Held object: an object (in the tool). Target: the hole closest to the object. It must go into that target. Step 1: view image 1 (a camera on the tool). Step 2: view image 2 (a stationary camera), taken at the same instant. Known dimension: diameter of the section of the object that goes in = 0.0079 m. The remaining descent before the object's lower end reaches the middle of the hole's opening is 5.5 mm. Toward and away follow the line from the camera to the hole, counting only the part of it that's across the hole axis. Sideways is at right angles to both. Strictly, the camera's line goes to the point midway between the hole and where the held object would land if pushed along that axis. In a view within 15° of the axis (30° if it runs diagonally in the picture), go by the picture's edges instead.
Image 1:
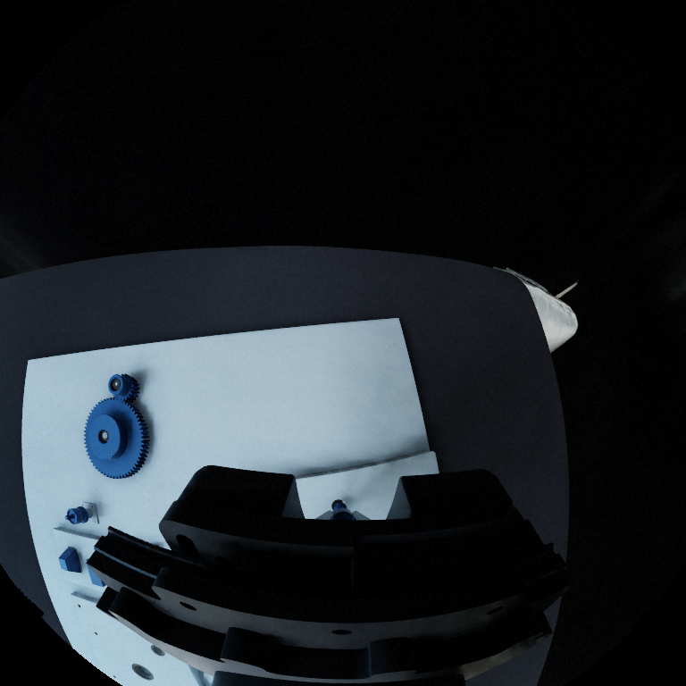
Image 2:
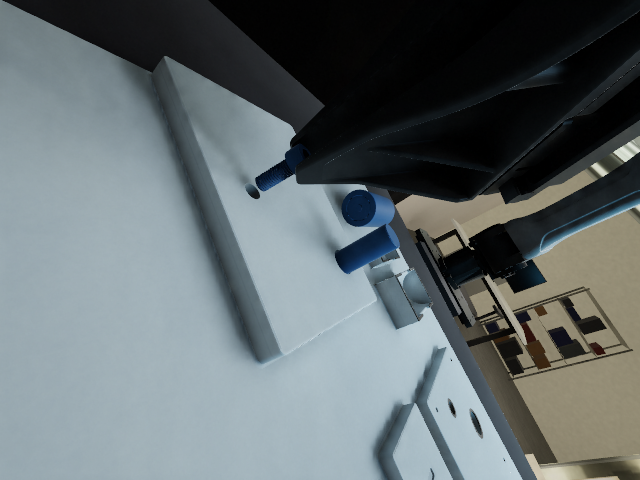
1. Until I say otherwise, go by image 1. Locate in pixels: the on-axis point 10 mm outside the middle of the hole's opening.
(341, 509)
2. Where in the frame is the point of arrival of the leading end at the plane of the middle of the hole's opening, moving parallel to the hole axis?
(339, 506)
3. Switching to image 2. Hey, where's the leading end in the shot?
(260, 184)
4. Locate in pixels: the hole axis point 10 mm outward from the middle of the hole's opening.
(266, 179)
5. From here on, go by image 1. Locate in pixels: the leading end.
(340, 507)
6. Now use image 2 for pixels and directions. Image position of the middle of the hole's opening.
(252, 191)
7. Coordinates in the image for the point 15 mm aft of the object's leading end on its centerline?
(284, 169)
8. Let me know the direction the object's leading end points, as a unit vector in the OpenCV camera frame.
[-0.83, 0.38, 0.41]
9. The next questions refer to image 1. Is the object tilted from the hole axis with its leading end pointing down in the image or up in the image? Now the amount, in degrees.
4.7 deg up
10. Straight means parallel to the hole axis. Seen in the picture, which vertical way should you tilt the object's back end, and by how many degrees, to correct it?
Up, 4.7°
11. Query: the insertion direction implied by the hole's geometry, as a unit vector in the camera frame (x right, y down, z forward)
[-0.15, 0.37, 0.92]
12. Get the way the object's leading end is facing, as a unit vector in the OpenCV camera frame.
[-0.06, 0.29, 0.95]
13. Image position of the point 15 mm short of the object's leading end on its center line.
(341, 514)
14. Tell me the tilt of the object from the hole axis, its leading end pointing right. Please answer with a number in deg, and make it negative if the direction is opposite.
5.3
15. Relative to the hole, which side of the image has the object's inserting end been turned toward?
Right
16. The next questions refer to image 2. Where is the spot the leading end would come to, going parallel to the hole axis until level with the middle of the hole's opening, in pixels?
(252, 190)
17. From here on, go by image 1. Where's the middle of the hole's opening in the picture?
(338, 506)
